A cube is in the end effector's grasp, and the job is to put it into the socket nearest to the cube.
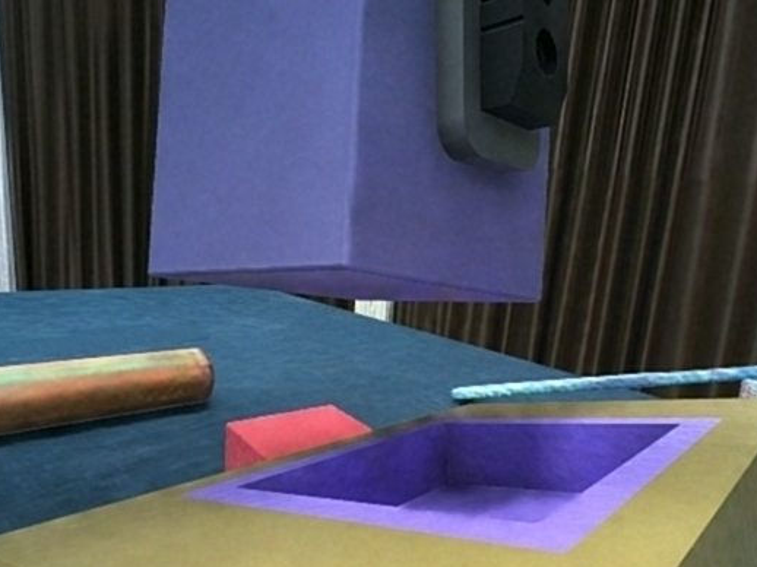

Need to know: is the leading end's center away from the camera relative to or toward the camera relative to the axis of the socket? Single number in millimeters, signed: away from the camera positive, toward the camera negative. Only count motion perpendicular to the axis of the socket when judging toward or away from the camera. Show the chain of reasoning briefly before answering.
Leading end at (354, 290), socket at (471, 453)
Gap along the axis ≈ 29.0 mm
Pushed straight in, it lands at (371, 449)
Its miss has a component of 16.9 px away from the camera
Scale that way ≈ 1.13 px/mm
Offset = 16.9 / 1.13 = 15.0 mm
Answer: 15.0
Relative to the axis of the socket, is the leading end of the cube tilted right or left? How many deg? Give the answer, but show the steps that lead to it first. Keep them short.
Leading end at (354, 290)
50 mm back along its center line: (370, 18)
If it were straight, that would be at (326, 19)
The difference has a component of 44.6 px right
At about 5.5 px/mm, that's 44.6 / 5.5 = 8.1 mm
Its tail end leans asin(8.1 / 50) = 9° that way, so its leading end points left
Answer: left, 9°
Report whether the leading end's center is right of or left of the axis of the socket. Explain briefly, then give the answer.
Leading end at (354, 290), socket at (471, 453)
Gap along the axis ≈ 29.0 mm
Pushed straight in, it lands at (371, 449)
Its miss has a component of 99.1 px left
Scale that way ≈ 5.92 px/mm
Offset = 99.1 / 5.92 = 16.7 mm
Answer: left
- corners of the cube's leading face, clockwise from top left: (146, 276), (345, 269), (542, 302), (359, 300)
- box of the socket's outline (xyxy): [233, 423, 681, 523]
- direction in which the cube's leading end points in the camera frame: [-0.06, 1.00, -0.02]
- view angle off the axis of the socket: 78°
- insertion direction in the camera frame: [0.11, 0.99, -0.02]
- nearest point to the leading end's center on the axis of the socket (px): (452, 271)
